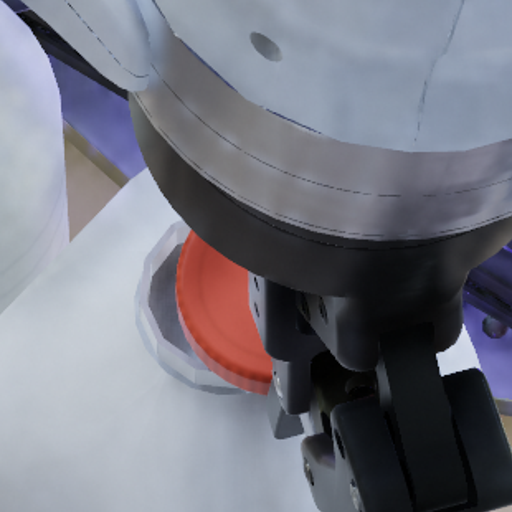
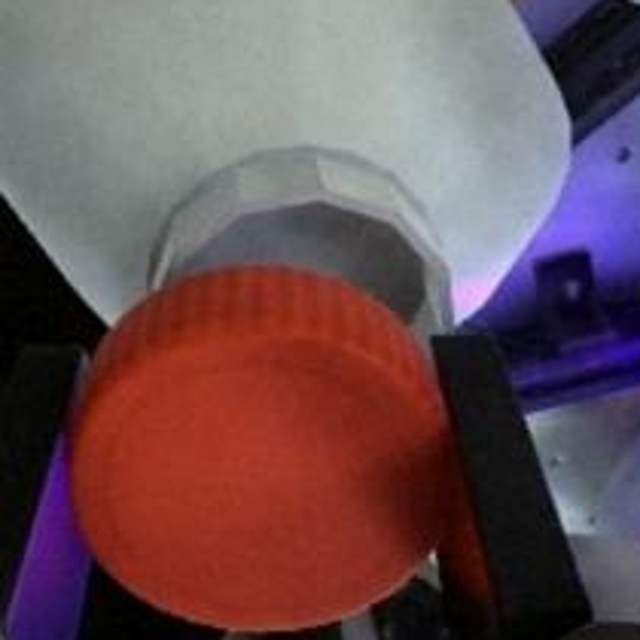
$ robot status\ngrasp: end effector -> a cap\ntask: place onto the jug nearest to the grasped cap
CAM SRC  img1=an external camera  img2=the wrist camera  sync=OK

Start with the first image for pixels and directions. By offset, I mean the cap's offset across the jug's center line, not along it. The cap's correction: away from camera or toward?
Away from the camera.
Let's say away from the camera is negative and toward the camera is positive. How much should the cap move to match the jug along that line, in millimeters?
-2 mm
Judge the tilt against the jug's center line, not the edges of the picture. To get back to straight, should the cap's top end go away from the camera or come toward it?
Away
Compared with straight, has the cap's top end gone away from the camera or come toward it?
Toward
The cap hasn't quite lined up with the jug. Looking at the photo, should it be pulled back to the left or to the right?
It should be pulled back to the left.
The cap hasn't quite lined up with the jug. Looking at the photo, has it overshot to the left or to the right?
It has overshot to the right.
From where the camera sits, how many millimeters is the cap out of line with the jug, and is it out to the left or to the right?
10 mm, to the right
